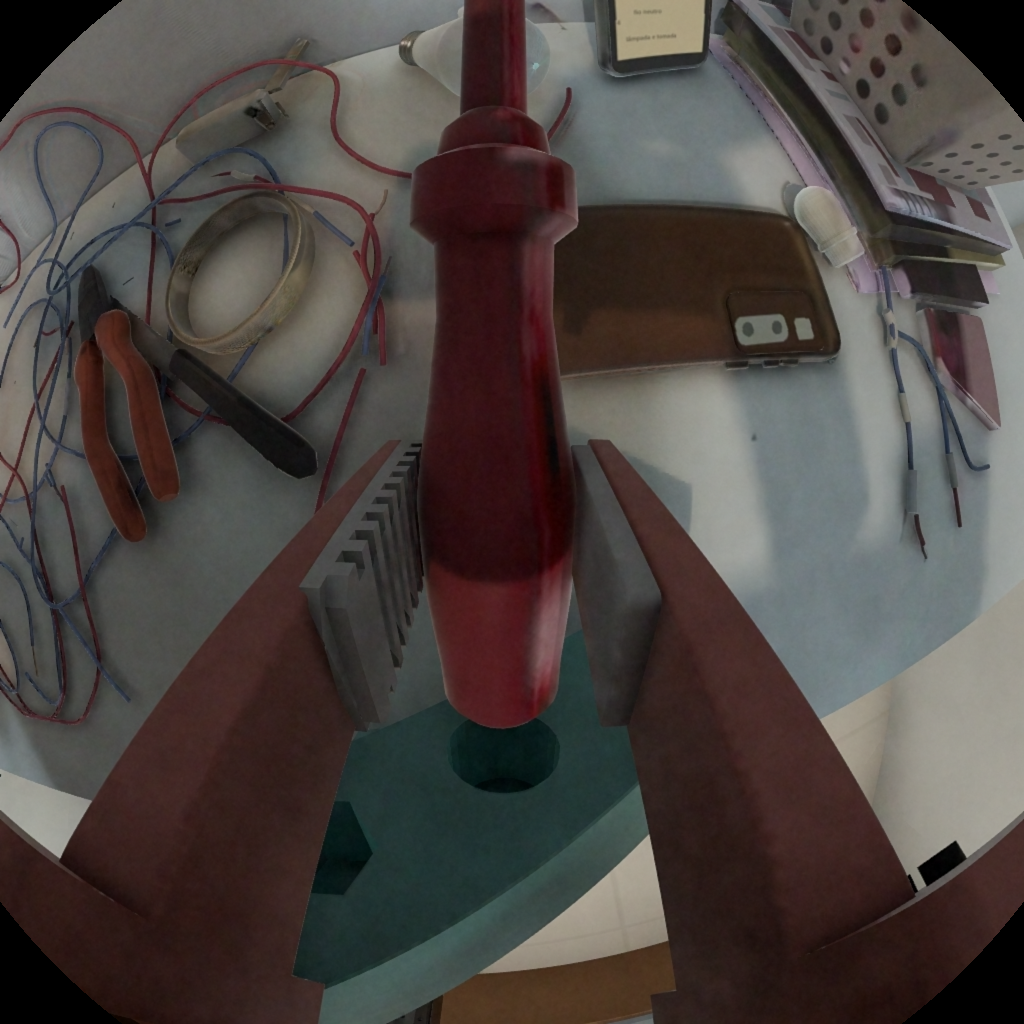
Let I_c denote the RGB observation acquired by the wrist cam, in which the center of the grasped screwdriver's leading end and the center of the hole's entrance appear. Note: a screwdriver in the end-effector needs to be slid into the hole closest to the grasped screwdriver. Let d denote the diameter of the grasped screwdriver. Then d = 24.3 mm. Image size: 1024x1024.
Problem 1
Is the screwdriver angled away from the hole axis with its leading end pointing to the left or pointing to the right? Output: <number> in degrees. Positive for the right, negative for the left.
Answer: 1
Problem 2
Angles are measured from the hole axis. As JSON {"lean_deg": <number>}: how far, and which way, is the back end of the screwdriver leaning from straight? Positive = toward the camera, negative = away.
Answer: {"lean_deg": 5}
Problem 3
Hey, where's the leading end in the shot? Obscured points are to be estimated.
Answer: [501, 697]
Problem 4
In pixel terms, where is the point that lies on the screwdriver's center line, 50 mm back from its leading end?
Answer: [496, 460]
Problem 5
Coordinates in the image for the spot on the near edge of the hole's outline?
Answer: [504, 793]
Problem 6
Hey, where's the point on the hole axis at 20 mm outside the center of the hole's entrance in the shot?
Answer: [503, 683]
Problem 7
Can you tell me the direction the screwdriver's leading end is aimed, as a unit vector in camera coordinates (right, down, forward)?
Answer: [0.00, 0.91, 0.41]
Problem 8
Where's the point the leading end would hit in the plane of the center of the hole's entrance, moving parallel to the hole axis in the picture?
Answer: [501, 742]
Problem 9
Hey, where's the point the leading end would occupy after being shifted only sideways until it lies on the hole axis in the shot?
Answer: [503, 703]
